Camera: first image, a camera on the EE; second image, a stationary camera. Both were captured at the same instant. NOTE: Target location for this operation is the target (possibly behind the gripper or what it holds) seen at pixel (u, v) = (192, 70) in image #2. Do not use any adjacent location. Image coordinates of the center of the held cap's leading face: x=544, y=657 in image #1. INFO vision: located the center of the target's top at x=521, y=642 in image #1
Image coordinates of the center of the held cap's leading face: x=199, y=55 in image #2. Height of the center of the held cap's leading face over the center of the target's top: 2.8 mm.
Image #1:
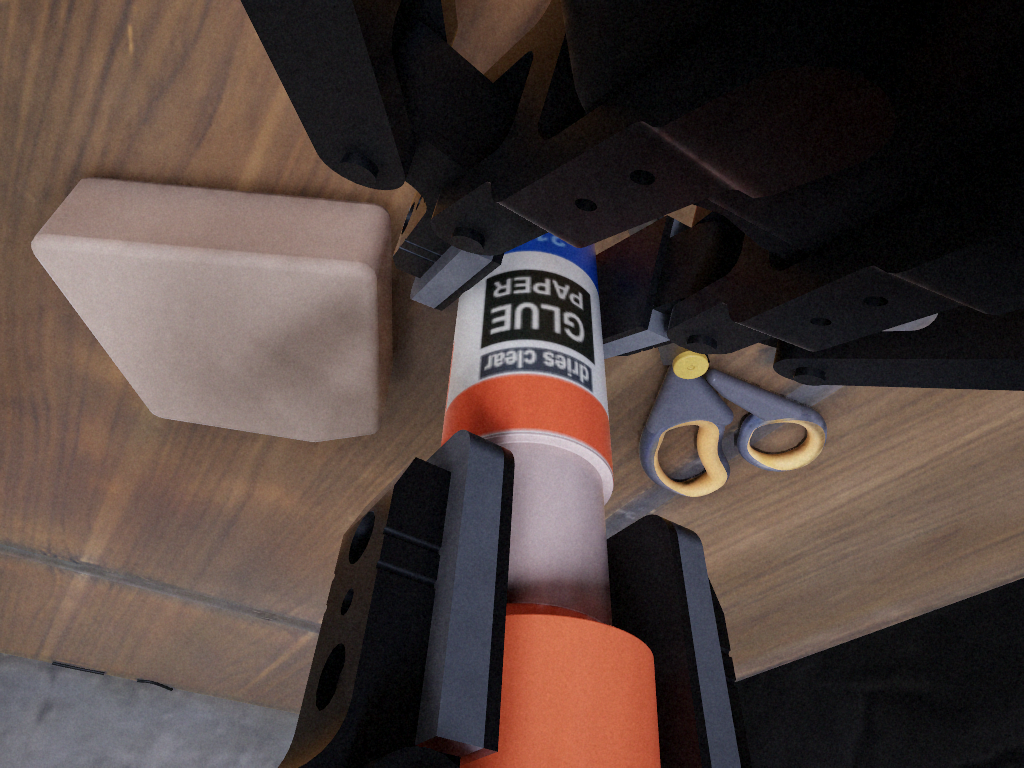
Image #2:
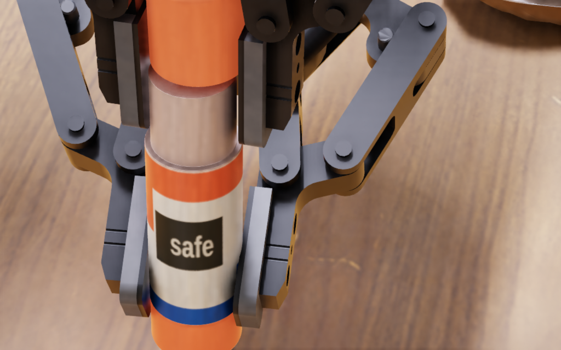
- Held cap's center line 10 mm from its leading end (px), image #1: x=541, y=744
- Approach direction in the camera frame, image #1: [0.03, -0.74, 0.67]
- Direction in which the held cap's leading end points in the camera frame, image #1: [0.06, -0.75, 0.66]
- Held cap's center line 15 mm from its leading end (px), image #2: x=197, y=10
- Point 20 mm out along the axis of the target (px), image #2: x=191, y=10
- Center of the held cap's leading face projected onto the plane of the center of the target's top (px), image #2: x=199, y=63
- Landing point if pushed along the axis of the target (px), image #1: x=544, y=635
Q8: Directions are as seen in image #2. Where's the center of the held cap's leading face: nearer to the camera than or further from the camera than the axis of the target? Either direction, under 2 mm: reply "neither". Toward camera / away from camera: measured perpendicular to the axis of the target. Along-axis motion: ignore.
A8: Further
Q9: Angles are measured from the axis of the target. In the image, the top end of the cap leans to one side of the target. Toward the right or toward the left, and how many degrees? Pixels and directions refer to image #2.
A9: Toward the left, 2°
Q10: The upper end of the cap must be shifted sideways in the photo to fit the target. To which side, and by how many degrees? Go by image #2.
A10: Right, 2°
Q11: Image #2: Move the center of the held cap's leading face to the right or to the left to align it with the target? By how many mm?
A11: Left, 2.0 mm
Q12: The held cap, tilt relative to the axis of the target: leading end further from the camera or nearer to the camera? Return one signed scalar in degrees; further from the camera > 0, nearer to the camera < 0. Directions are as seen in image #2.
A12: 1
